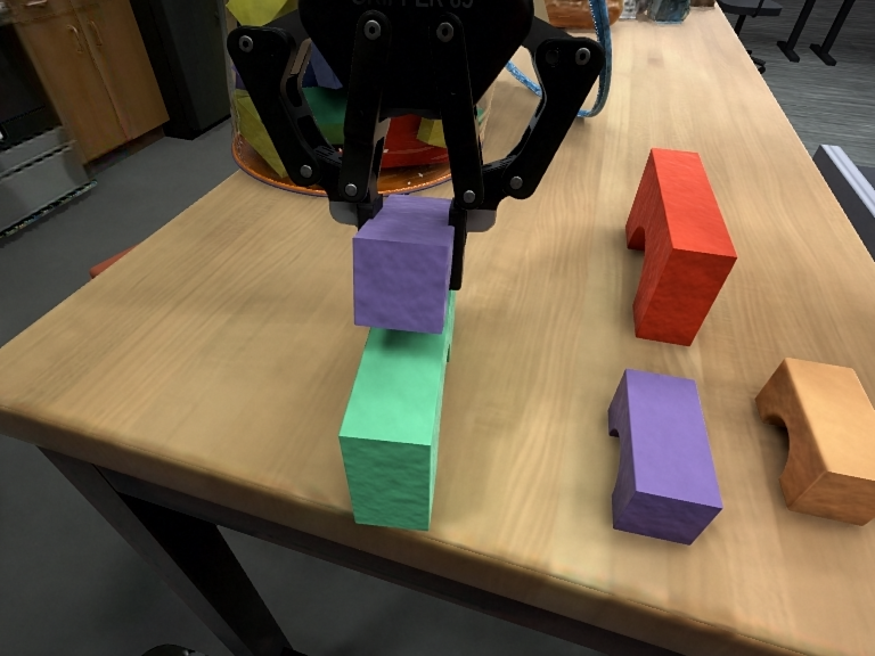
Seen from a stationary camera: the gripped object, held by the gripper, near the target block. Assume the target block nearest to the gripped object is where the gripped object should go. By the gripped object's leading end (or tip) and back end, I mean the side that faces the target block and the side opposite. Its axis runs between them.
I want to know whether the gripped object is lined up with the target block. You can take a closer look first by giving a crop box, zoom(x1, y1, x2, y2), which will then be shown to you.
zoom(230, 160, 640, 570)
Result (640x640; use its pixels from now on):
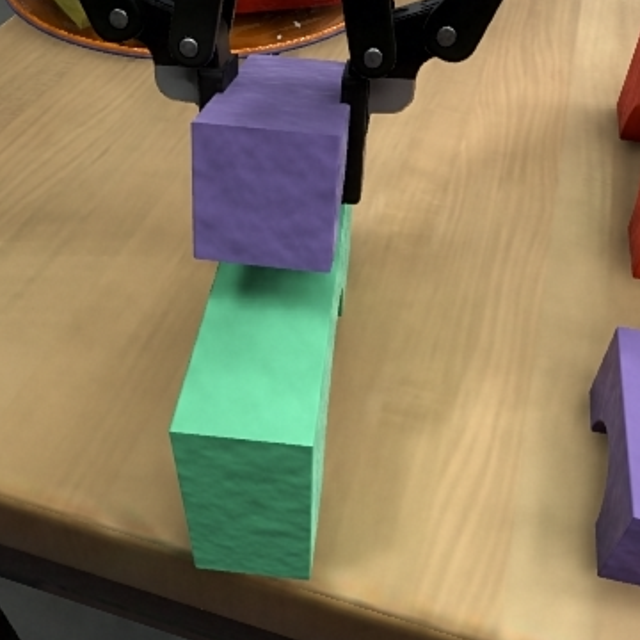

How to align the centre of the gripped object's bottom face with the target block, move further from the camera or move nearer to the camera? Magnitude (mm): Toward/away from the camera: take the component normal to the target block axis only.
0 mm
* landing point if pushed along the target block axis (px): (283, 240)
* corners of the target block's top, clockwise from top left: (263, 110), (358, 117), (315, 447), (165, 432)
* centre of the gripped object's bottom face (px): (283, 209)

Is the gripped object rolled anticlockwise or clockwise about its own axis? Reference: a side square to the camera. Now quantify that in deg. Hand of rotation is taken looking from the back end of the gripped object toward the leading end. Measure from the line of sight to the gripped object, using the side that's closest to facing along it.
clockwise, 8 deg

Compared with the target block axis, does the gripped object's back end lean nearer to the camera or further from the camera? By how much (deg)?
further, 15 deg

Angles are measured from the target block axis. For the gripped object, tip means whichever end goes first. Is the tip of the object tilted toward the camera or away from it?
toward
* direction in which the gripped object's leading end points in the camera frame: [-0.06, 0.88, 0.47]
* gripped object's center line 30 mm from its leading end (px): (287, 113)

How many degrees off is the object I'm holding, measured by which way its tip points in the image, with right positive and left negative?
-3°

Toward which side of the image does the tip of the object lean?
Left
